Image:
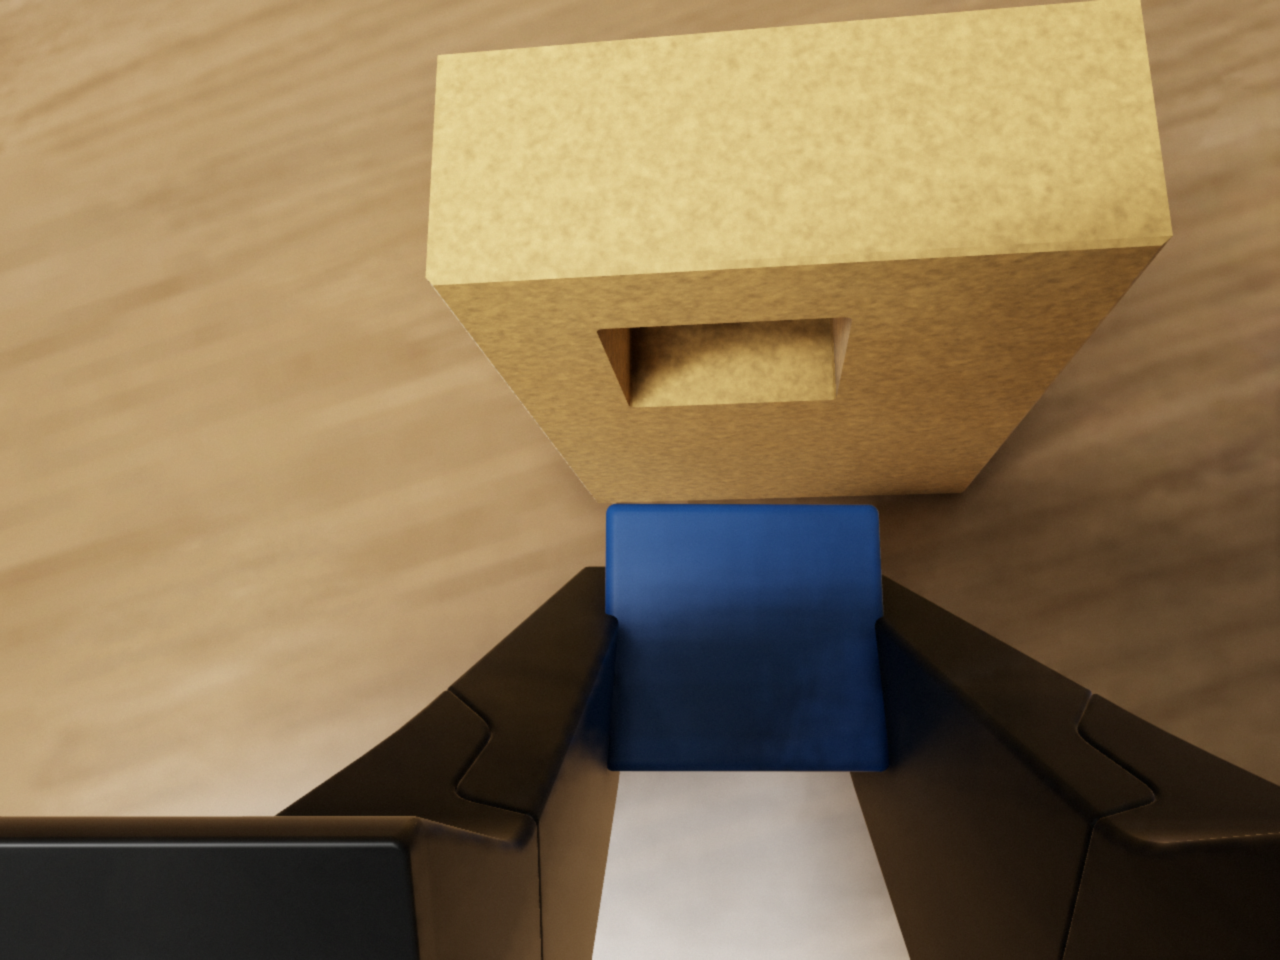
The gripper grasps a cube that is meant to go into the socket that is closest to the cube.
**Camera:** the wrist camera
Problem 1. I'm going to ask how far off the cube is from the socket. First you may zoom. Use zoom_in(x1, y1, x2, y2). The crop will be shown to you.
zoom_in(460, 160, 1180, 880)
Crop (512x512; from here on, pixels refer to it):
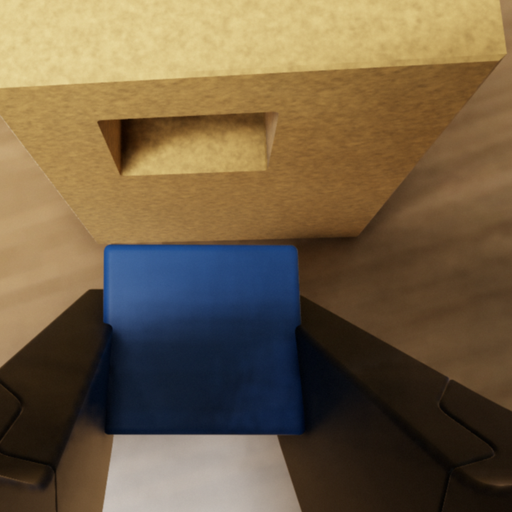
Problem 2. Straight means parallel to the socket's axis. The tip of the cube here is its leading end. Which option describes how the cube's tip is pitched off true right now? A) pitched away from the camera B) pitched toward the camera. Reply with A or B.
B
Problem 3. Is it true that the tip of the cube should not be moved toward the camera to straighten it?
Yes
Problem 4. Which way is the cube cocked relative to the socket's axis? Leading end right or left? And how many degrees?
0 degrees
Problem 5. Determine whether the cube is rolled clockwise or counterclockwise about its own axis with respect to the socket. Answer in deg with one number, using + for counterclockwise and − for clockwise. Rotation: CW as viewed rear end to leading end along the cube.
-8
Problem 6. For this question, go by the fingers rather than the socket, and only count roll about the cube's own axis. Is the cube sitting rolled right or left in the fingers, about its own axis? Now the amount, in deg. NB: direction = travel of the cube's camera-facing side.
left, 1 degree
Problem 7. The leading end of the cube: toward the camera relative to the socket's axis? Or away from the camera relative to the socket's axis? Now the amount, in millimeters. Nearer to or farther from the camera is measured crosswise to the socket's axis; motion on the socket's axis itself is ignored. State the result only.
toward, 6.1 mm
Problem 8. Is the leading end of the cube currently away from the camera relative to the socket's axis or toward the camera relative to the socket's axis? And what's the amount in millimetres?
toward, 6.1 mm
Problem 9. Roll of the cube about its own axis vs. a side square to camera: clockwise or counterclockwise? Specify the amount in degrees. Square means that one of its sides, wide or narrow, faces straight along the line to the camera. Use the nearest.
clockwise, 6 degrees
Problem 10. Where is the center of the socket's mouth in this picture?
(190, 147)
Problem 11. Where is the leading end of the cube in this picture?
(191, 259)
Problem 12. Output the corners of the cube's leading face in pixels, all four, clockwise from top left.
(103, 243), (298, 243), (261, 272), (107, 271)
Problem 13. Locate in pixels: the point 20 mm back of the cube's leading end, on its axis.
(194, 397)
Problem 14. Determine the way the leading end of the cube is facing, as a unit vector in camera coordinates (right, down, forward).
[0.00, -0.98, 0.20]
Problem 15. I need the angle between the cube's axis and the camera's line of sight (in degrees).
81 degrees
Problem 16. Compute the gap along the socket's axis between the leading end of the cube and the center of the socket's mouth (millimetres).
19.7 mm
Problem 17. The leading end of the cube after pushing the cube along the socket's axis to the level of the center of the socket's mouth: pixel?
(189, 134)
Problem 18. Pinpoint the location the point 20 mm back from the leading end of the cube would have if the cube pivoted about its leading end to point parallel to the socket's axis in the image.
(194, 398)
